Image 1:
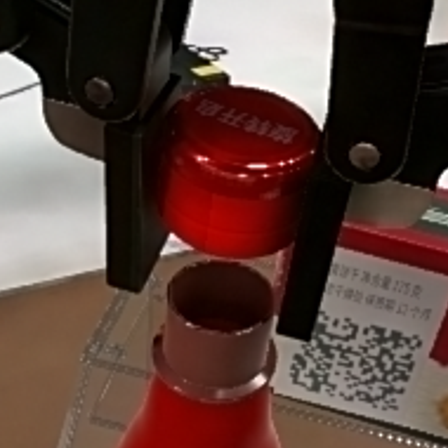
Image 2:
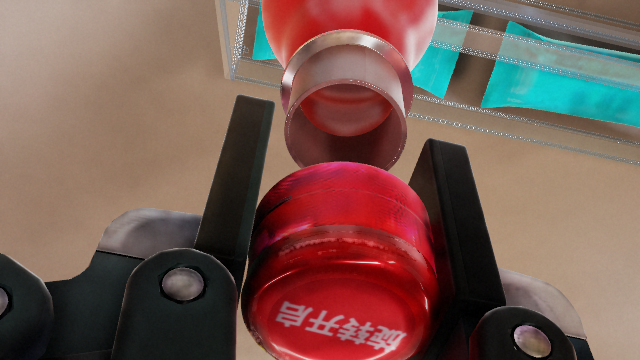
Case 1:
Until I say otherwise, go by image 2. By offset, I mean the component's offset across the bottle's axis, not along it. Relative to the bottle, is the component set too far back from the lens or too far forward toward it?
Too far back from the lens, 3.1 mm.

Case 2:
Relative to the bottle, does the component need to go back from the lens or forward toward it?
Forward toward the lens, 3.1 mm.

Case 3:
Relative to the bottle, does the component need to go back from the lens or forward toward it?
Forward toward the lens, 3.1 mm.

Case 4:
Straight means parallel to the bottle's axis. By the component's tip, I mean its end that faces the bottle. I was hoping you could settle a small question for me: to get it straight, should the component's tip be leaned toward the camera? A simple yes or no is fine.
No

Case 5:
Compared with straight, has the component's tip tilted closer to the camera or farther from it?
Closer to the camera.

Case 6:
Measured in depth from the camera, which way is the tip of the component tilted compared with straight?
Toward the camera
